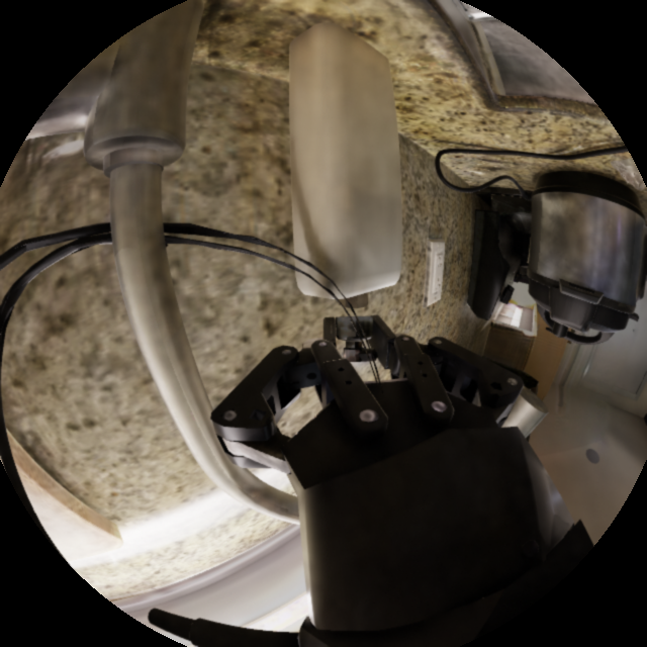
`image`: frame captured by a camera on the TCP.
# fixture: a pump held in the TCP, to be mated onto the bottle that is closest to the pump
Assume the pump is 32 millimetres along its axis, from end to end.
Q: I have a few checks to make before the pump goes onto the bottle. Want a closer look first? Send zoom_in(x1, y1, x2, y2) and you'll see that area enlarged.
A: zoom_in(290, 260, 400, 370)
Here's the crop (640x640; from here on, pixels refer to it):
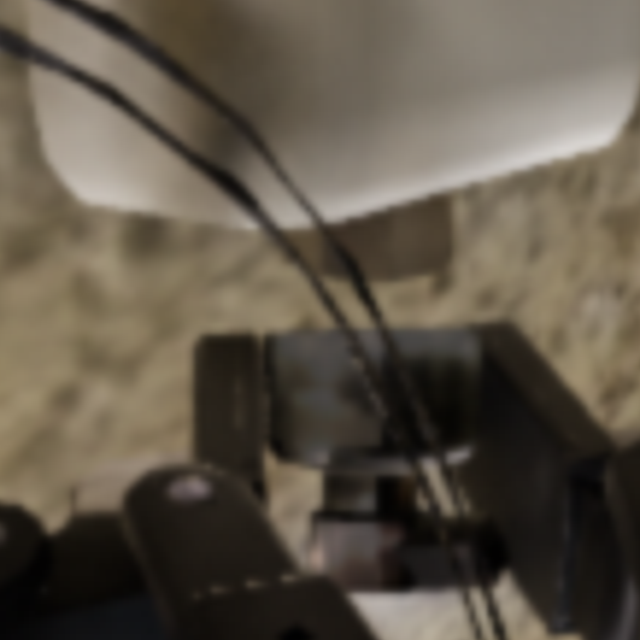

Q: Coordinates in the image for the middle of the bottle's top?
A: (369, 255)

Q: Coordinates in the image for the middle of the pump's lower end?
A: (371, 324)

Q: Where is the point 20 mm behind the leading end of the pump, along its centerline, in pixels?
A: (369, 496)

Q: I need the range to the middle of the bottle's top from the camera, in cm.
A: 16.0 cm

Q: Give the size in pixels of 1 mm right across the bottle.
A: 8.8

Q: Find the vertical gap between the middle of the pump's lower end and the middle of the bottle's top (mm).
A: 8

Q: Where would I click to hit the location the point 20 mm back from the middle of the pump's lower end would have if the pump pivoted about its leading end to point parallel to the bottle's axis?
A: (367, 479)

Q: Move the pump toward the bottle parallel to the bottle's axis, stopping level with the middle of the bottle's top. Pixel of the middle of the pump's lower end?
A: (372, 256)

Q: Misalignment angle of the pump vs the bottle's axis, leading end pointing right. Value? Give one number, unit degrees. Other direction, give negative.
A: -1

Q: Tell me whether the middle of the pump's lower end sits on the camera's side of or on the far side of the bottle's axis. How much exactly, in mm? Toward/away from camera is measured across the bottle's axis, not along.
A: Unclear from this view: probably between 2 mm to the camera's side and 8 mm to the far side. I'd look again from closer, or from another side.

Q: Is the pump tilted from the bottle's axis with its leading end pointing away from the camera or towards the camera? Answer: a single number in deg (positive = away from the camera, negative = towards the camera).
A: 18
